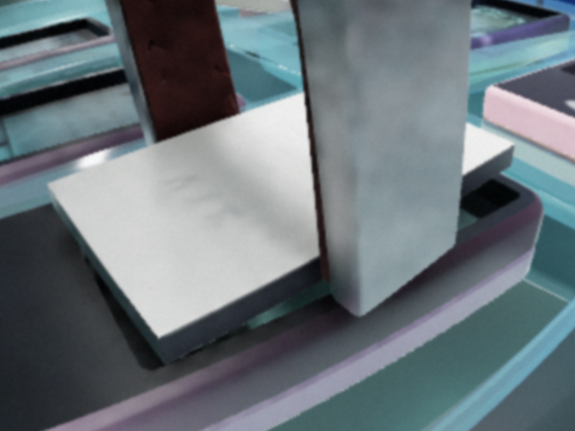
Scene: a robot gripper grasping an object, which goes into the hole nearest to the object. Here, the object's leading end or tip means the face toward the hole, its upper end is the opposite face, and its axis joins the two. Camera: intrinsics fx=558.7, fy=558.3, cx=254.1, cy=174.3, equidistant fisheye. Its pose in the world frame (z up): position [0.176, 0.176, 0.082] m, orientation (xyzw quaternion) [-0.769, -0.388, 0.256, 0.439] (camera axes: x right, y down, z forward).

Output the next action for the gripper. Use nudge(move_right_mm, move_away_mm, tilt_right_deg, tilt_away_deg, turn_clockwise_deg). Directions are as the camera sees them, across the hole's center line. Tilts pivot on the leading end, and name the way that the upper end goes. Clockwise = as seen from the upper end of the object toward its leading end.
nudge(0.5, 0.2, 1, 2, 5)
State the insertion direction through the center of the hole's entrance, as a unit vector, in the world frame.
[0.00, 0.00, -1.00]
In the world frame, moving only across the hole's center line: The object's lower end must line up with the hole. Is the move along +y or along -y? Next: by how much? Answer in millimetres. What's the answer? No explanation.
0.5 mm +y
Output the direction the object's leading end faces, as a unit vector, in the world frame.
[-0.02, 0.03, -1.00]
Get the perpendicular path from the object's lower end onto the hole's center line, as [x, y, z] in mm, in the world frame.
[0.1, 0.5, 0.0]
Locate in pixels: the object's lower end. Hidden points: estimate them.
[289, 186]
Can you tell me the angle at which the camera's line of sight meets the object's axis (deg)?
58
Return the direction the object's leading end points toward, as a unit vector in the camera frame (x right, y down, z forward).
[0.07, 0.86, 0.51]
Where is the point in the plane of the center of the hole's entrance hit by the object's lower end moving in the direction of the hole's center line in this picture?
[289, 204]
